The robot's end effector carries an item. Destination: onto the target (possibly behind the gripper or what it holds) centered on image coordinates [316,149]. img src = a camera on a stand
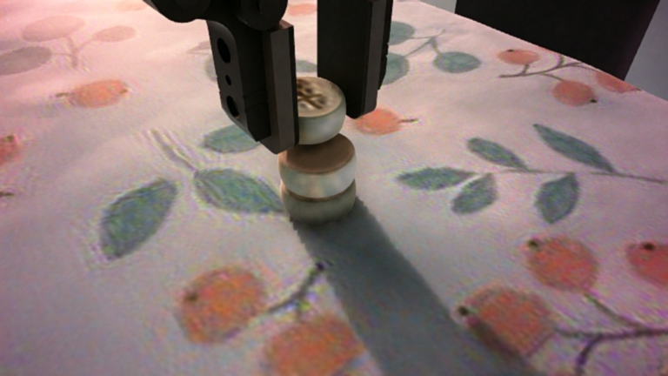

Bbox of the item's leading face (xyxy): [268, 100, 343, 146]
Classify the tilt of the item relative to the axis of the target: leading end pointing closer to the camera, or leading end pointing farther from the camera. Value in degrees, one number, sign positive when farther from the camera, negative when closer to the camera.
4
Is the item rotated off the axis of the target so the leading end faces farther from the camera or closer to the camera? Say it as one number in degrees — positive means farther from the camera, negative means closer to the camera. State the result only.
4
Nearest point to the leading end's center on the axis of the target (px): (316,140)
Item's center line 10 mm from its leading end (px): (306,95)
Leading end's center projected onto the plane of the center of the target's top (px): (306,130)
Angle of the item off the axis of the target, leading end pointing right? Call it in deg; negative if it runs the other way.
-4
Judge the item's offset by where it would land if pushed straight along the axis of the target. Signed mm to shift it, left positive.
-3.0 mm
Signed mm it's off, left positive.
3.0 mm
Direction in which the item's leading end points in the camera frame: [-0.06, 0.70, 0.71]
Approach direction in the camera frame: [0.01, 0.74, 0.67]
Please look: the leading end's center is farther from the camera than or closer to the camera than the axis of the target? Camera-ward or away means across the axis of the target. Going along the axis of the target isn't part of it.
Farther
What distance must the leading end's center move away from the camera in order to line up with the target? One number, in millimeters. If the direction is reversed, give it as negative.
-10.5
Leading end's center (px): (305,122)
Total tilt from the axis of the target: 5°
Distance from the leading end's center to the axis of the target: 10.9 mm
